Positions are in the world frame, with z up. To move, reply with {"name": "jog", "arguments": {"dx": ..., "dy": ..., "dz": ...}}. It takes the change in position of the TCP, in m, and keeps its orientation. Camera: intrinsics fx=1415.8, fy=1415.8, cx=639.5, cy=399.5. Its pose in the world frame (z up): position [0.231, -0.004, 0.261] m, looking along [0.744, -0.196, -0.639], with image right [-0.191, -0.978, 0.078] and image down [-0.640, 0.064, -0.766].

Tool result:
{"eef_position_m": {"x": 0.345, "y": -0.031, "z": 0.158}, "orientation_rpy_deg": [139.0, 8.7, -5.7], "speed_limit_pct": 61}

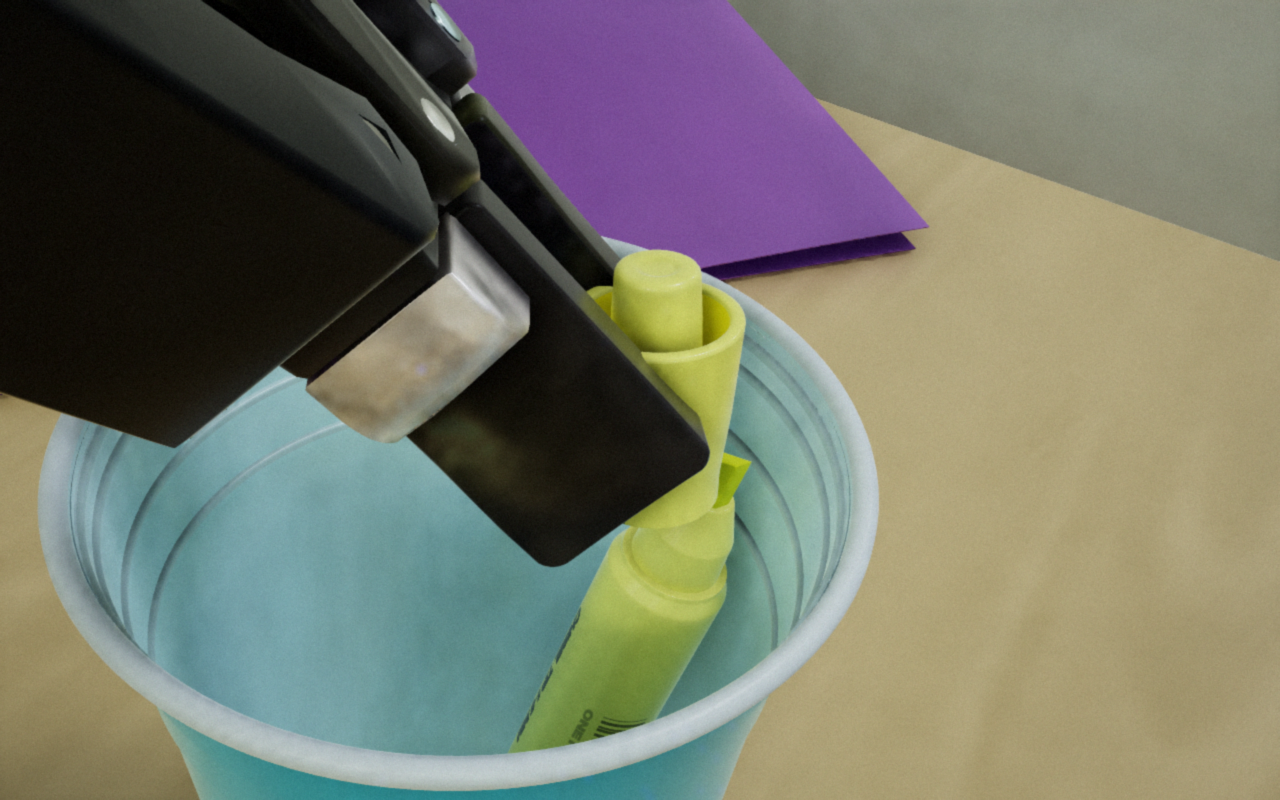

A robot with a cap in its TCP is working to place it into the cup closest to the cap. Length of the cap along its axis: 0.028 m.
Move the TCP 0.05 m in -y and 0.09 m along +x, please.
{"name": "jog", "arguments": {"dx": 0.090, "dy": -0.050, "dz": 0.000}}
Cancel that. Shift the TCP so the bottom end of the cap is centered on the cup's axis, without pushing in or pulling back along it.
{"name": "jog", "arguments": {"dx": 0.014, "dy": 0.019, "dz": 0.000}}
